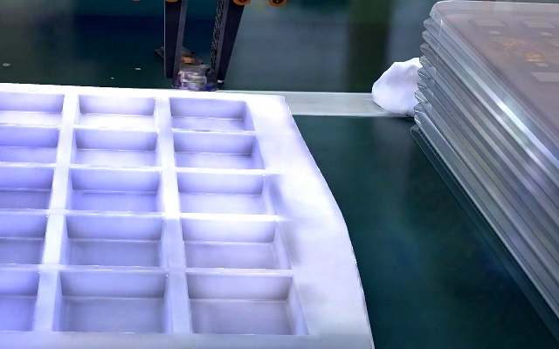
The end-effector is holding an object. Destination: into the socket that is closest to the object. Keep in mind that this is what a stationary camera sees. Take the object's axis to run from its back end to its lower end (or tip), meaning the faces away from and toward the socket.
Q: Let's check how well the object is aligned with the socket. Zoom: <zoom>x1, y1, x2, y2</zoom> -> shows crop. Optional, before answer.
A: <zoom>100, 0, 290, 190</zoom>
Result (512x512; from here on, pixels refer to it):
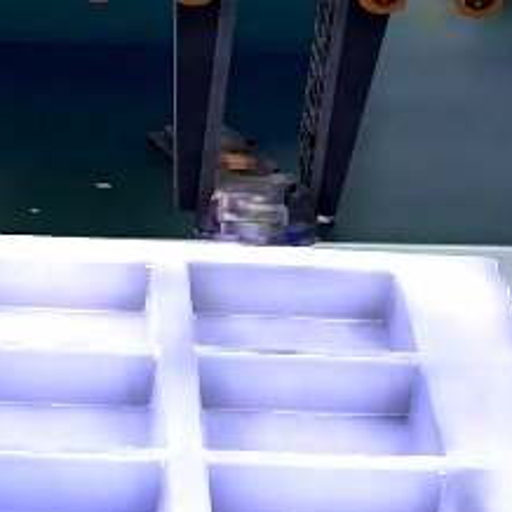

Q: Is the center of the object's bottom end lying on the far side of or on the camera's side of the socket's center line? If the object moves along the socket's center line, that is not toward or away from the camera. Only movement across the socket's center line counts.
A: Far side

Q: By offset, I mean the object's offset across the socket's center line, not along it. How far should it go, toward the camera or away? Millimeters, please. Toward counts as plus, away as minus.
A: +4.6 mm

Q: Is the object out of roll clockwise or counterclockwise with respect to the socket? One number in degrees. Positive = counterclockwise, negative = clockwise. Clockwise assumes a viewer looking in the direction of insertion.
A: -3.5

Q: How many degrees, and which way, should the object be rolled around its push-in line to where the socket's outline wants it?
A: 3.5° counterclockwise.

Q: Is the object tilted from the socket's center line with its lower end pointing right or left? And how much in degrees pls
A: 0.8° left

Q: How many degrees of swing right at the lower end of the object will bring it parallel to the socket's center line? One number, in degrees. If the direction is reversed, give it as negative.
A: 0.8

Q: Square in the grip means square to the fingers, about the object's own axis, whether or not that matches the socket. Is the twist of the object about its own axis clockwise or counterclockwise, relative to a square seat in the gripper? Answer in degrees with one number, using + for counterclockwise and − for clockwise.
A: -5.3

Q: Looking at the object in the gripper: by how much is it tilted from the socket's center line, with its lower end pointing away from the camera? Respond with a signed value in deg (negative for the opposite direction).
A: 1.4

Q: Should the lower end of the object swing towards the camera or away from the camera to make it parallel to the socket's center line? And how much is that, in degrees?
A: 1.4° towards
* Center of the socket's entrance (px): (298, 304)
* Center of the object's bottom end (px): (257, 213)
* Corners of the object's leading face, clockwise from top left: (199, 180), (317, 188), (317, 248), (193, 239)
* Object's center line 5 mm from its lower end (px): (258, 191)
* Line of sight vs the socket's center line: 71.1°
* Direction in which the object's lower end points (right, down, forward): [-0.09, 0.92, 0.39]
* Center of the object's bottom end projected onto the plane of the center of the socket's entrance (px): (252, 294)
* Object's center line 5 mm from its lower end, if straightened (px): (258, 191)
